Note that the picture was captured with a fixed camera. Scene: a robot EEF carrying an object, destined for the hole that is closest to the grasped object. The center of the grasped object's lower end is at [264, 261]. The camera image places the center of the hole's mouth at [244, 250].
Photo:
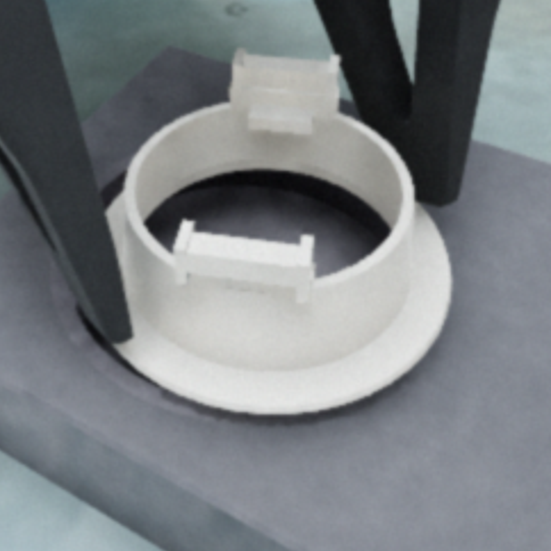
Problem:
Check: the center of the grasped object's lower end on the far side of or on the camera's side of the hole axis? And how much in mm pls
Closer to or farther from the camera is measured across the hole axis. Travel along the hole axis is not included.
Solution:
Camera's side, 5.0 mm

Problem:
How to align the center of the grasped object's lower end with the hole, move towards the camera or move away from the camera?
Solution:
Away

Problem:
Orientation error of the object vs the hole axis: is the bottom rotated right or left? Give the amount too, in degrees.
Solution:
Right, 0.9 degrees

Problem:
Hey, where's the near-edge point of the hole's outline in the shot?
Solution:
[236, 406]

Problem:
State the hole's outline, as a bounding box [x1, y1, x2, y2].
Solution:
[67, 138, 426, 406]

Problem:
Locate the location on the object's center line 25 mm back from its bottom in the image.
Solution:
[267, 149]

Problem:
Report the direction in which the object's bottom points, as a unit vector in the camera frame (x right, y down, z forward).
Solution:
[0.05, 0.77, 0.64]

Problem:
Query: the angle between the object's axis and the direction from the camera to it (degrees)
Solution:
43.1 degrees

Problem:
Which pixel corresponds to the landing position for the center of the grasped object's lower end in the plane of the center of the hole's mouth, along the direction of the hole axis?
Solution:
[264, 272]

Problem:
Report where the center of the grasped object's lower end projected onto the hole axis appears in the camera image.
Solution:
[244, 239]

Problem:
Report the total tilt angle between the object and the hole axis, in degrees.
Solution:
1.3 degrees
